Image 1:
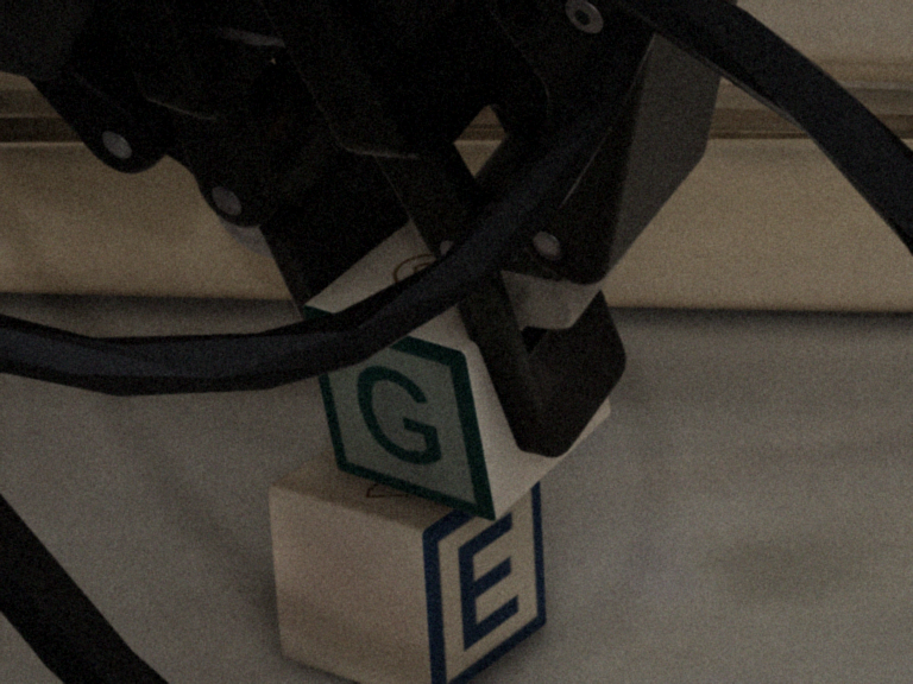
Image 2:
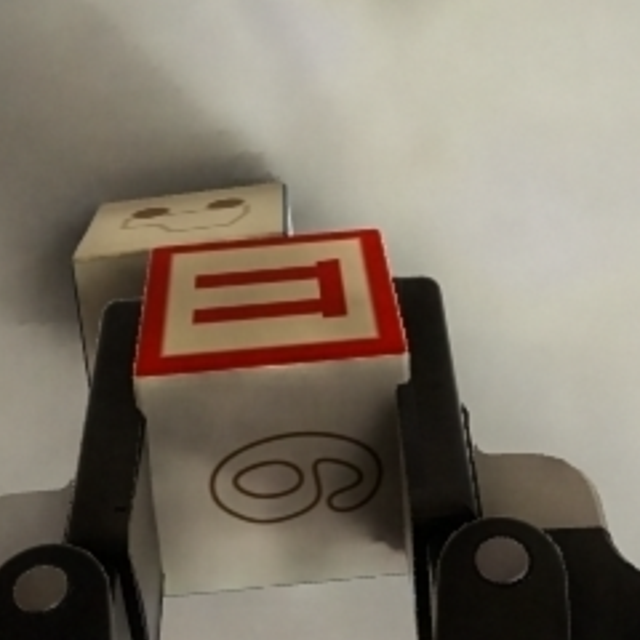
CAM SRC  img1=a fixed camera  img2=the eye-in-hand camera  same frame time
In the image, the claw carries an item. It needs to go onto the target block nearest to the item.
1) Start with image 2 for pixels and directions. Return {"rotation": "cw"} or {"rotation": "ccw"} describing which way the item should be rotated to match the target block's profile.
{"rotation": "ccw"}
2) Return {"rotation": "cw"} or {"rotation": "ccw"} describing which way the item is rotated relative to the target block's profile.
{"rotation": "cw"}
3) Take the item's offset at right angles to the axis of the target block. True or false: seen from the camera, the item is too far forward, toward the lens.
True
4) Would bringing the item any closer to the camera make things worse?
Yes
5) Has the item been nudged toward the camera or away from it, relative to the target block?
Toward it
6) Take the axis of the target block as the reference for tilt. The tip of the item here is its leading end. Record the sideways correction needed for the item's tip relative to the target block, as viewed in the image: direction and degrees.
Right, 3°
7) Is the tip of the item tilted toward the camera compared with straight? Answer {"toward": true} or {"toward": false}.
{"toward": true}
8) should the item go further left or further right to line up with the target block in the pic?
further left
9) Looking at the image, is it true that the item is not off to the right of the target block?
No
